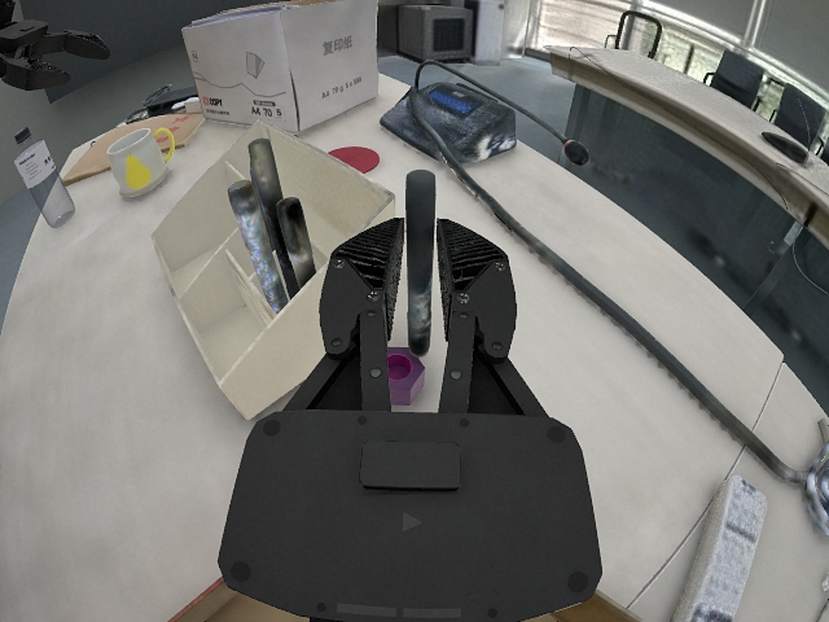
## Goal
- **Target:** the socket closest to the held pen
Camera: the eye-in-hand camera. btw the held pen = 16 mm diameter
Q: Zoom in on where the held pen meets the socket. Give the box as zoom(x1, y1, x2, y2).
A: zoom(360, 280, 490, 410)
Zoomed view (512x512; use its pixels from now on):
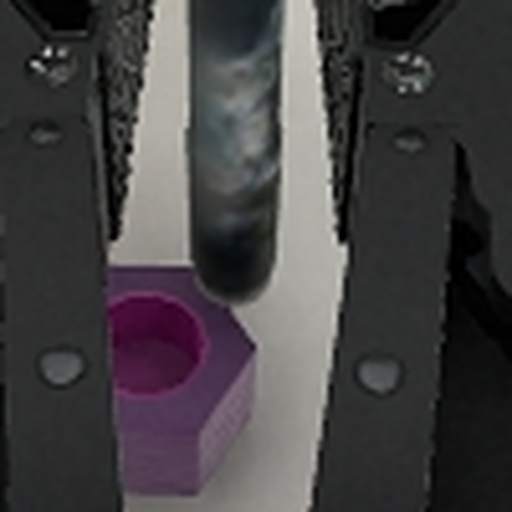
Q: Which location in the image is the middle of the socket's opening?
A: (144, 344)
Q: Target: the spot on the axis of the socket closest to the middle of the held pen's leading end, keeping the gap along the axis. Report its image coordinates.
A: (144, 329)
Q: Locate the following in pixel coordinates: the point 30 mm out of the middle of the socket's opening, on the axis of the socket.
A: (141, 251)
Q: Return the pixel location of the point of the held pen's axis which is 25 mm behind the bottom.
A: (234, 196)
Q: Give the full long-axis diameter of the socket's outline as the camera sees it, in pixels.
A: 115
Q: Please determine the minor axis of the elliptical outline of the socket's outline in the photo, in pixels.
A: 98
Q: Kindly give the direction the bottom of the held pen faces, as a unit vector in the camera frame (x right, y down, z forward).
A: [0.00, 0.64, 0.77]
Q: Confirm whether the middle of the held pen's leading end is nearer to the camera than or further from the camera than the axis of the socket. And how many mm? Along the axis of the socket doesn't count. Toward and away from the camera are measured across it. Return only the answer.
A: 11.7 mm further
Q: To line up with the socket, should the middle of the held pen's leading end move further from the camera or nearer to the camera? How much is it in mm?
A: 11.7 mm nearer
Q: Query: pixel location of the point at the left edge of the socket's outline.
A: (86, 343)
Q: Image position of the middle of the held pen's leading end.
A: (233, 277)
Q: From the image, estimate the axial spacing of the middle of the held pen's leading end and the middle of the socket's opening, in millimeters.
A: 5.0
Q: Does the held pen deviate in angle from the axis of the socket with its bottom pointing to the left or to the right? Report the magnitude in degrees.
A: 1.2° right
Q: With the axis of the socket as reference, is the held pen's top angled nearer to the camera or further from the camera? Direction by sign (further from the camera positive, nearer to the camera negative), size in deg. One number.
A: 0.1
